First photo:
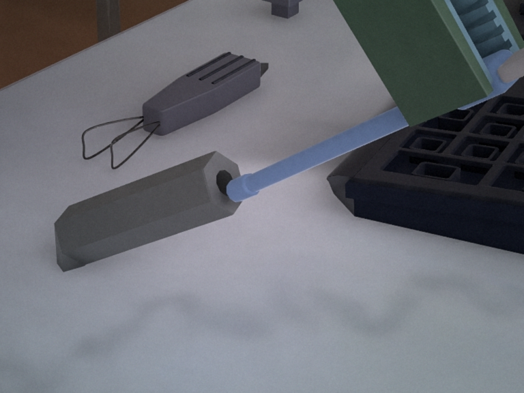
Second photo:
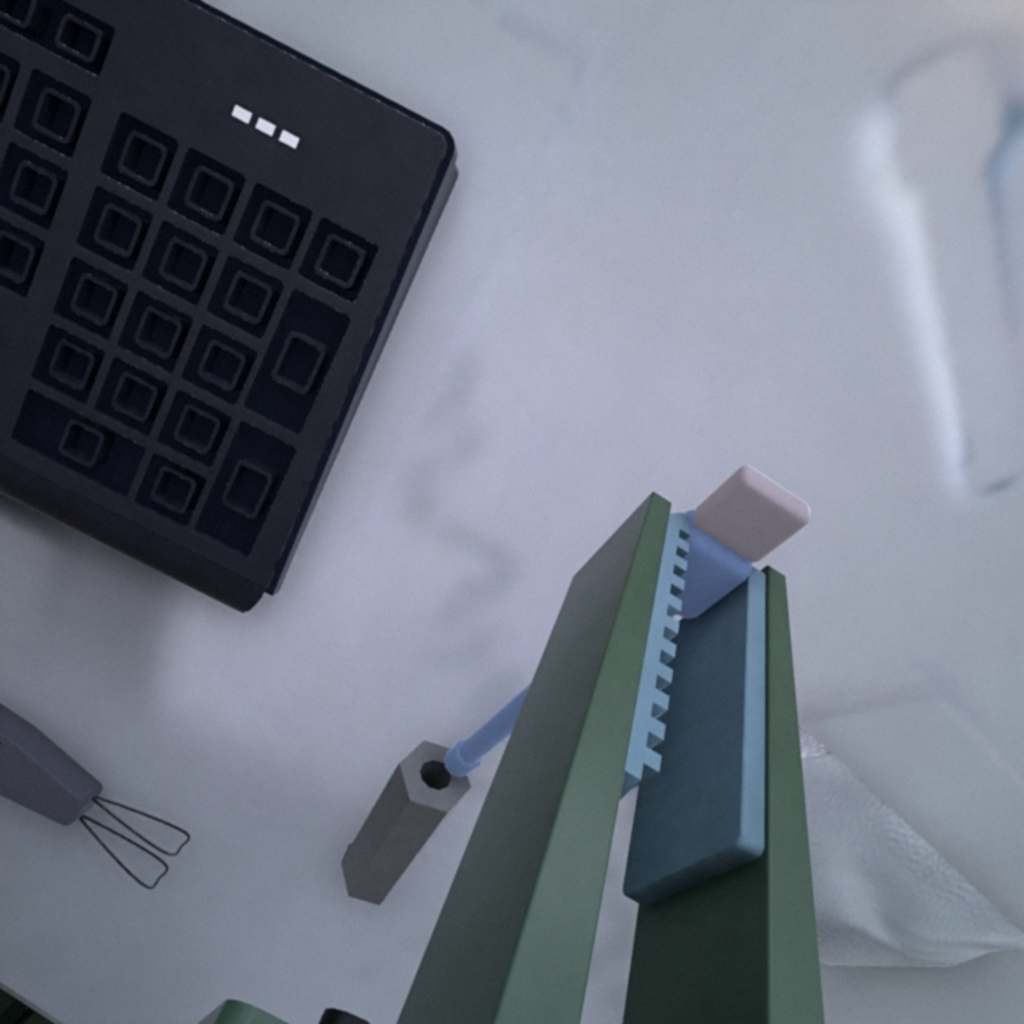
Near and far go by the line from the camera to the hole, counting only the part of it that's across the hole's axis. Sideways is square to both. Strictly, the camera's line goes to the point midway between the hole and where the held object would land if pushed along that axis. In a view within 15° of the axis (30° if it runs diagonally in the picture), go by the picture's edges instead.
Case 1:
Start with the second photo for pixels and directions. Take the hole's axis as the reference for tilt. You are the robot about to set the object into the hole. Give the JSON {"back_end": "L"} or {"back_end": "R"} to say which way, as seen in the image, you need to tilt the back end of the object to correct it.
{"back_end": "L"}

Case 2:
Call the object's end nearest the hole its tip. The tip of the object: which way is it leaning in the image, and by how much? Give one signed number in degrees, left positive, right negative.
7°

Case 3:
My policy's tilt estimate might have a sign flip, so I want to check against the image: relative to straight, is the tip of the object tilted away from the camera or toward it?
The tip is tilted away from the camera.

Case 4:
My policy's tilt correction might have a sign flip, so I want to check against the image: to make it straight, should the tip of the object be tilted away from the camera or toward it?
The tip should be tilted toward the camera.

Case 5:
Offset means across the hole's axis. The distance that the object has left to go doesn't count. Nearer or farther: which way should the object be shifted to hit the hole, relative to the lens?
Nearer

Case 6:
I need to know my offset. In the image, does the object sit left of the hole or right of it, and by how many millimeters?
Right of it, 3 mm
